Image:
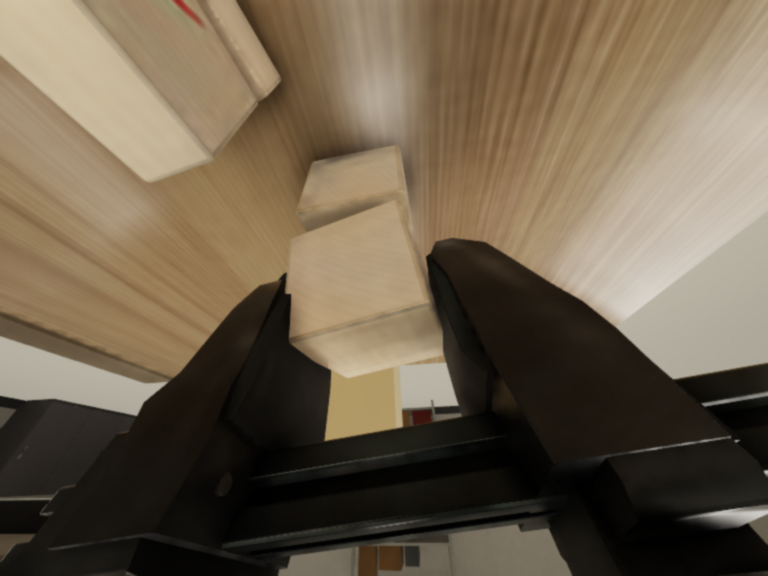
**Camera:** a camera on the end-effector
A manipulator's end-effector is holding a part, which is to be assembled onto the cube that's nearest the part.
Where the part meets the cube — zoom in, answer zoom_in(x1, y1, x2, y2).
zoom_in(250, 120, 520, 390)
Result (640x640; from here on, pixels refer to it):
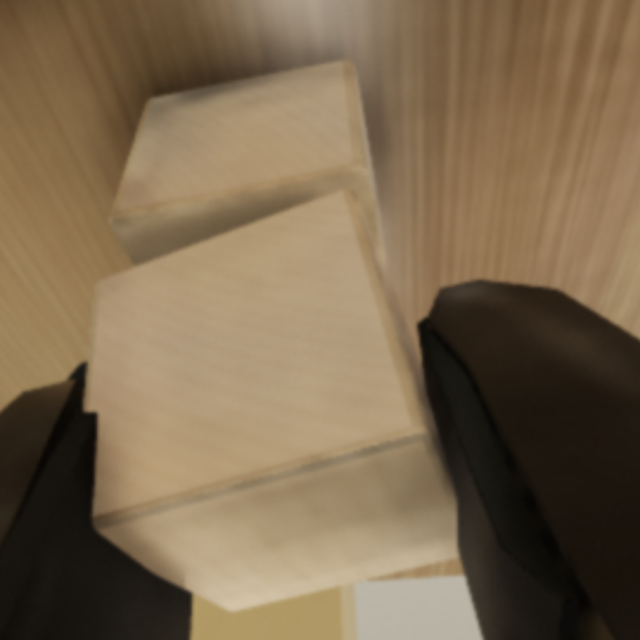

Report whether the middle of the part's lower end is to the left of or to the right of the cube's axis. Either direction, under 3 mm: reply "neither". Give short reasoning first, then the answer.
Leading end at x=274, y=320, cube at x=268, y=291
Gap along the axis ≈ 5.4 mm
Pushed straight on, it lands at x=275, y=291
Its miss has a component of 6.9 px to the right
Scale that way ≈ 7.62 px/mm
Offset = 6.9 / 7.62 = 0.9 mm
So: neither

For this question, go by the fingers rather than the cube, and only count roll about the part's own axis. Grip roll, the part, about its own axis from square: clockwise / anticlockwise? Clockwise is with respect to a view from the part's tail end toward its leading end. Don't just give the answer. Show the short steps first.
Across its leading end, its midline runs from x=166, y=358 to x=391, y=278
Square in the fingers, that would run from x=157, y=347 to x=394, y=292
So it's rolled about 9° anticlockwise
So: anticlockwise

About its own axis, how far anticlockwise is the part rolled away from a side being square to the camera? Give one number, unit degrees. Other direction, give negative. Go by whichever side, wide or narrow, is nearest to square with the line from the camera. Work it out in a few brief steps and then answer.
Across its leading end, its midline runs from x=166, y=358 to x=391, y=278
Square to the camera, that would run from x=150, y=333 to x=394, y=307
So it's rolled about 19° anticlockwise
So: 19

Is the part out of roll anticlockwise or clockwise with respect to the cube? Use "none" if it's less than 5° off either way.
anticlockwise

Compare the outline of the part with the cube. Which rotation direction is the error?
Counterclockwise

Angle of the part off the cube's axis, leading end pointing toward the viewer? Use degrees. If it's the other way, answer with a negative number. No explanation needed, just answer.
1

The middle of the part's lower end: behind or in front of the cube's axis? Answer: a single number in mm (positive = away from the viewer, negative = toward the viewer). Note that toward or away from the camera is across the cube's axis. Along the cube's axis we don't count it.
-0.1

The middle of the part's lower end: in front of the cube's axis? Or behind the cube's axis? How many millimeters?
0.1 mm in front

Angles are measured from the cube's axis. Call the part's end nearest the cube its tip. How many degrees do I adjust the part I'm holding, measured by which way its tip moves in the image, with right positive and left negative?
6°

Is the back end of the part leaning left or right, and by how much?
Right, 6°
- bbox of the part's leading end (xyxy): [92, 176, 416, 415]
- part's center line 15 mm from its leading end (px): x=285, y=418
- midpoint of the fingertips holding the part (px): x=288, y=410
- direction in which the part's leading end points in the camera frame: [-0.13, -0.80, 0.58]
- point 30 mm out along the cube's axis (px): x=257, y=495
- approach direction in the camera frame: [-0.02, -0.79, 0.61]
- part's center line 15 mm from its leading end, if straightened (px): x=270, y=416
